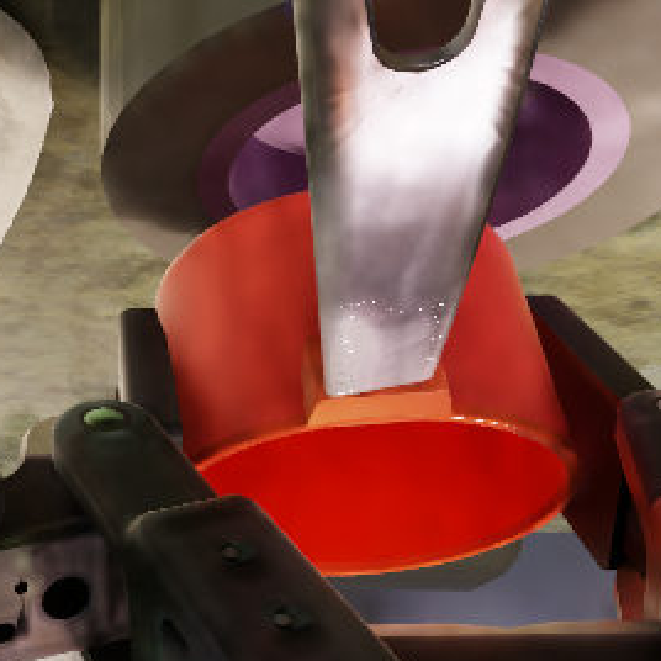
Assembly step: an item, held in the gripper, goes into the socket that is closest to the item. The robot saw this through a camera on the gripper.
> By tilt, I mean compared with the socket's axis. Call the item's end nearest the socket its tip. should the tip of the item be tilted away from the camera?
no
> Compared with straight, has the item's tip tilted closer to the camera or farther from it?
Farther from the camera.
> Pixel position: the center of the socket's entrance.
[403, 172]
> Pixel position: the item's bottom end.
[326, 280]
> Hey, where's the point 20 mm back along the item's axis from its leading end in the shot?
[346, 401]
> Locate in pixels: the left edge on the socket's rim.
[230, 195]
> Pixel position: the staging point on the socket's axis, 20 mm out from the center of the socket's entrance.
[421, 292]
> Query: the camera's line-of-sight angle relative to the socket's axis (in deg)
60
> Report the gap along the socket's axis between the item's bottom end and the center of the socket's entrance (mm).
16.8
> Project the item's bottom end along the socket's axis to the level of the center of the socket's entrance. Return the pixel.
[315, 182]
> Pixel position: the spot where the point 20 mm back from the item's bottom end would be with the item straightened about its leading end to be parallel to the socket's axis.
[340, 409]
